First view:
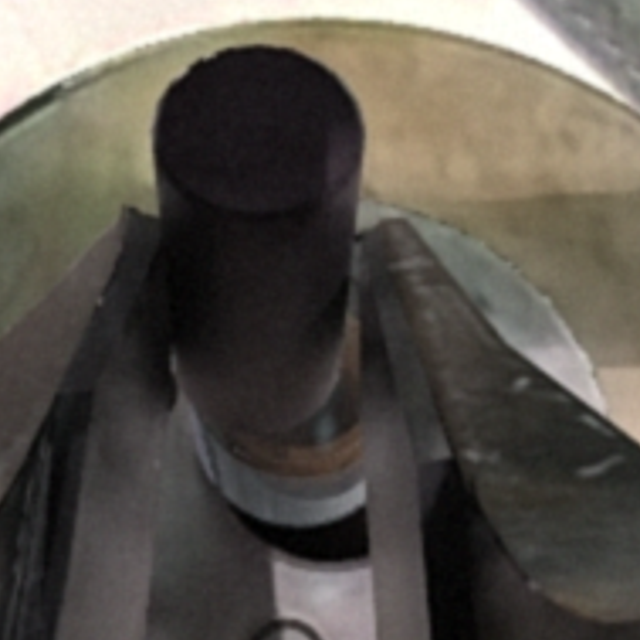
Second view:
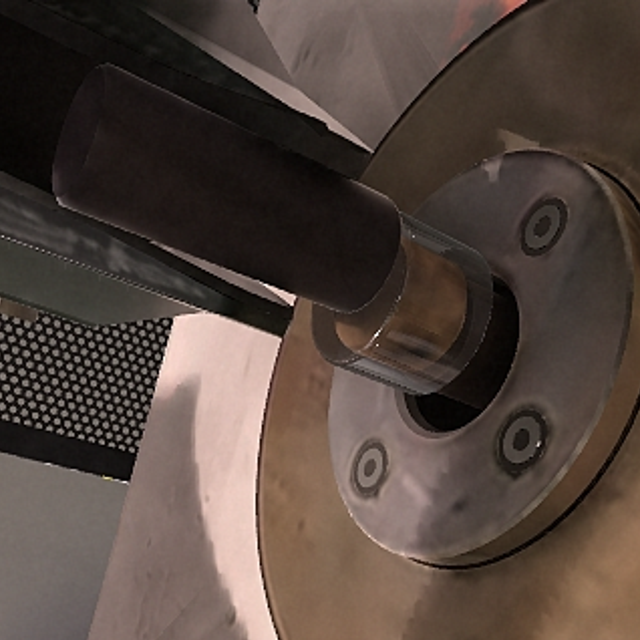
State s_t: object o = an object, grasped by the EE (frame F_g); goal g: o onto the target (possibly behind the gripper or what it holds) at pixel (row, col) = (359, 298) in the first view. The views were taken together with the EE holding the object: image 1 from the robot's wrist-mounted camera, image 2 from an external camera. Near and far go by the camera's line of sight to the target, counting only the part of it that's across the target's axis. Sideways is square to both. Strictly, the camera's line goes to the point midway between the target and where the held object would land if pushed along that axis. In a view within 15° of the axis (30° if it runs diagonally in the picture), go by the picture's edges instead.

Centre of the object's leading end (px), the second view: (364, 256)
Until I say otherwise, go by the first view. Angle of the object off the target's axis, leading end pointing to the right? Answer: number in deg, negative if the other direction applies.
-1
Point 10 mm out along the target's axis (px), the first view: (298, 318)
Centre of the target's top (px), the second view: (355, 284)
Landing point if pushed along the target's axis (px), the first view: (258, 359)
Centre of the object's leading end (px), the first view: (257, 356)
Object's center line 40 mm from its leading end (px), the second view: (113, 148)
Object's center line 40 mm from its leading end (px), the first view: (258, 157)
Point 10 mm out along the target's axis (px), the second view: (300, 260)
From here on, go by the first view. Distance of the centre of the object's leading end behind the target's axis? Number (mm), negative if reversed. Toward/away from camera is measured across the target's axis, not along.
+0.2
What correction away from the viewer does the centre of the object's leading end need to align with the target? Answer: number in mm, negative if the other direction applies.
-0.2
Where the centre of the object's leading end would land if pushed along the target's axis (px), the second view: (367, 257)
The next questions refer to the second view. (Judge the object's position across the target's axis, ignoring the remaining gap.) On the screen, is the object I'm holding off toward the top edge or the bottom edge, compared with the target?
top
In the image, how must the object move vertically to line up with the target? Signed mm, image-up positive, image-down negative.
-4.4 mm
